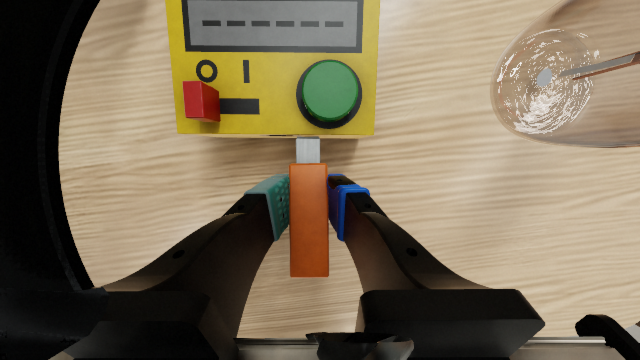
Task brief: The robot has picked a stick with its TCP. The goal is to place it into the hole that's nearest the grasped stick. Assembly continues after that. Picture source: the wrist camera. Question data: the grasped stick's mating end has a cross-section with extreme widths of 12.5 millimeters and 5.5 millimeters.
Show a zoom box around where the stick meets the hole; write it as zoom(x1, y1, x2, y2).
zoom(230, 100, 370, 240)
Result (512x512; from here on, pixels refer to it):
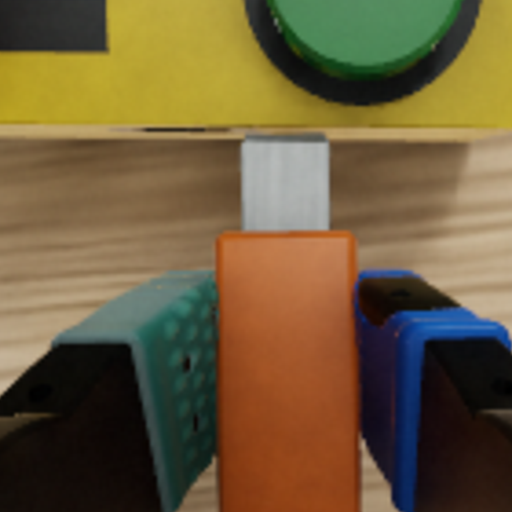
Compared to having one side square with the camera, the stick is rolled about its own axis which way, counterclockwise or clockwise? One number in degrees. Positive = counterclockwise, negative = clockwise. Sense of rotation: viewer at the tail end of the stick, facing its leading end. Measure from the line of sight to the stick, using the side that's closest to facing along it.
4
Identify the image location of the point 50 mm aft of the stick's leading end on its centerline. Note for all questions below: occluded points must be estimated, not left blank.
(290, 485)
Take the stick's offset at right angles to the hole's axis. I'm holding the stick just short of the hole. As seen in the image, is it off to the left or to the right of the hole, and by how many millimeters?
To the right, 15.3 mm
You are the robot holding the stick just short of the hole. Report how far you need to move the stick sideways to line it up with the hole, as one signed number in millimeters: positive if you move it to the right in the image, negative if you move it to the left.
-15.3 mm
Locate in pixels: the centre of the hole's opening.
(184, 130)
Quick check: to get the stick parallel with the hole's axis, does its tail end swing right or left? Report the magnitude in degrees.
0°
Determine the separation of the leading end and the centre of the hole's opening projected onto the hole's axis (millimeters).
1.4 mm
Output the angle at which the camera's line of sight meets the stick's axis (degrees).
78°
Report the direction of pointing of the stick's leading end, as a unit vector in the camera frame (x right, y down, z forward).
[-0.01, -1.00, 0.02]
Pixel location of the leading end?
(286, 136)
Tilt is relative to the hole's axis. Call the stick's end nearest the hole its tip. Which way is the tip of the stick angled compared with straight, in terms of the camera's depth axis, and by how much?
Away from the camera, 10°
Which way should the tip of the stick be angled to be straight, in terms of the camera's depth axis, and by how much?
Toward the camera, 10°
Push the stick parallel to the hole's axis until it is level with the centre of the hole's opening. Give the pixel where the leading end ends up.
(285, 126)
